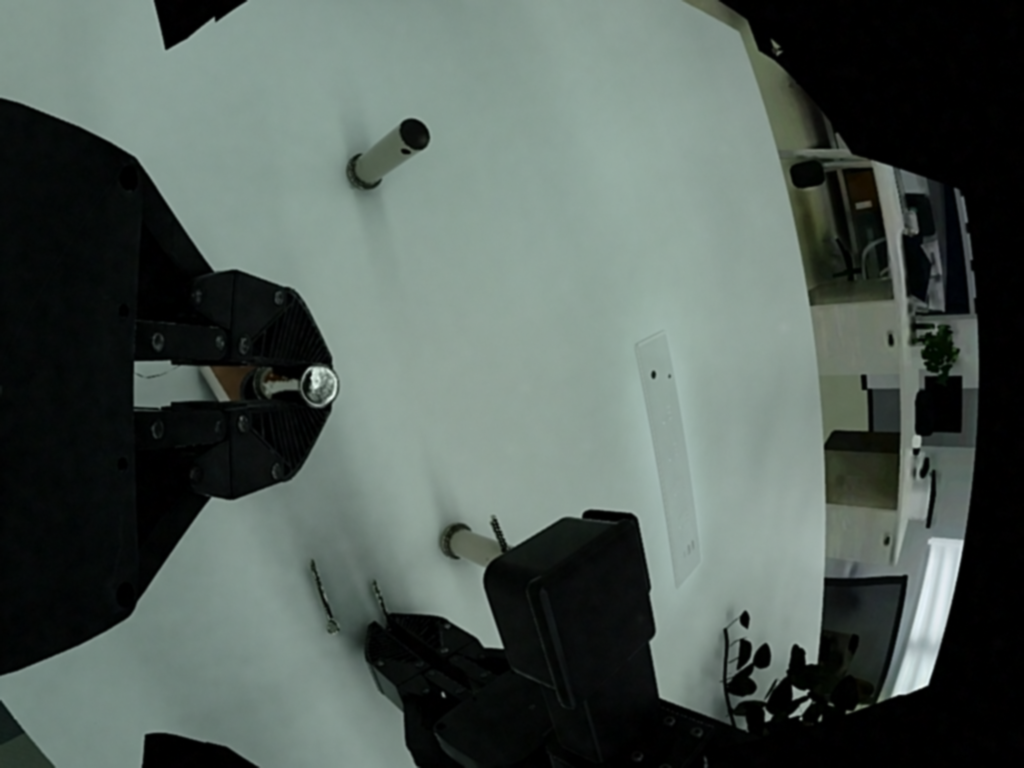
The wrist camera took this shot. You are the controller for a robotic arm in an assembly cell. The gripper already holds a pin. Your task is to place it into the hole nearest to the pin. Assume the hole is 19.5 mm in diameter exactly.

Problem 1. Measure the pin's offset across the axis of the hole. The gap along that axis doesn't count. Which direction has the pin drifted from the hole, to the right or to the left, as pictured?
It has drifted to the left.

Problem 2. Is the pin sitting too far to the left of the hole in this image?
Yes

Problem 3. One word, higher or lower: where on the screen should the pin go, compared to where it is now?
lower

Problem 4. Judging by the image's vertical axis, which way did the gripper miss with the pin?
Up

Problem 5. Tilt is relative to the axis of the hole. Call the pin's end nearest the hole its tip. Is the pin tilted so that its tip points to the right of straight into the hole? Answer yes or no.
yes
